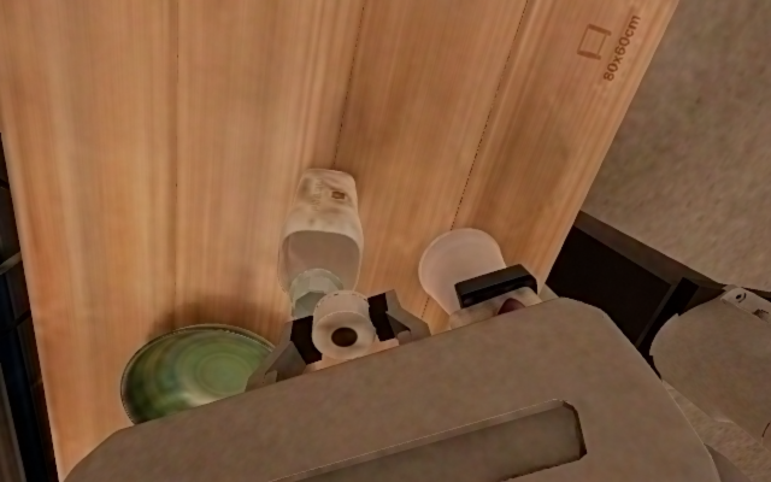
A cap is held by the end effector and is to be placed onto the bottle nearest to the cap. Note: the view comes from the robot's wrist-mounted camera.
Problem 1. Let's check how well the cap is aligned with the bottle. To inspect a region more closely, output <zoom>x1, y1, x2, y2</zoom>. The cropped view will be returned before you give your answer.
<zoom>260, 220, 430, 390</zoom>
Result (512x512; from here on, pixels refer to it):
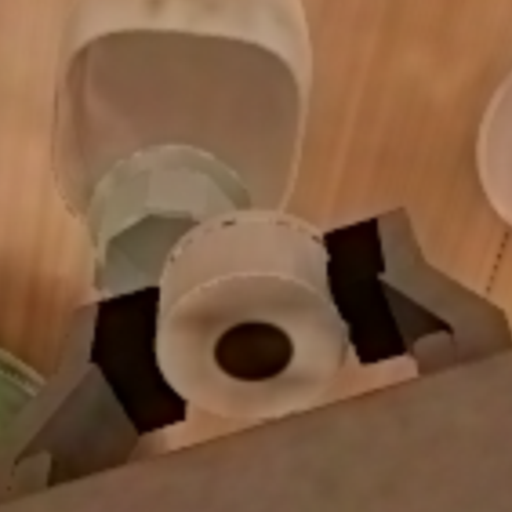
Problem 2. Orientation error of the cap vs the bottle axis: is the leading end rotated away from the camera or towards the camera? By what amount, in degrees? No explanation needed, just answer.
Towards, 4 degrees
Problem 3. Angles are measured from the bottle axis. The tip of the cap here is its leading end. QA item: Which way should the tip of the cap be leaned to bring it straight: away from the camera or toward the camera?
The tip should be leaned 4° away from the camera.
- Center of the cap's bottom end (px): (253, 280)
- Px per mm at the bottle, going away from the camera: 4.7
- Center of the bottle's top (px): (165, 268)
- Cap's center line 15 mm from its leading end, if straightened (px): (254, 335)
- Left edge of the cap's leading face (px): (161, 279)
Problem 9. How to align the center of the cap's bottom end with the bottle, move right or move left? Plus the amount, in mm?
Left, 15.4 mm
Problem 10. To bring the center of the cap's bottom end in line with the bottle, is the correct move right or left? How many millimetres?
Left, 15.4 mm
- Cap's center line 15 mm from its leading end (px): (254, 341)
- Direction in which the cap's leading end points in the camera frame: [-0.11, -0.48, 0.87]
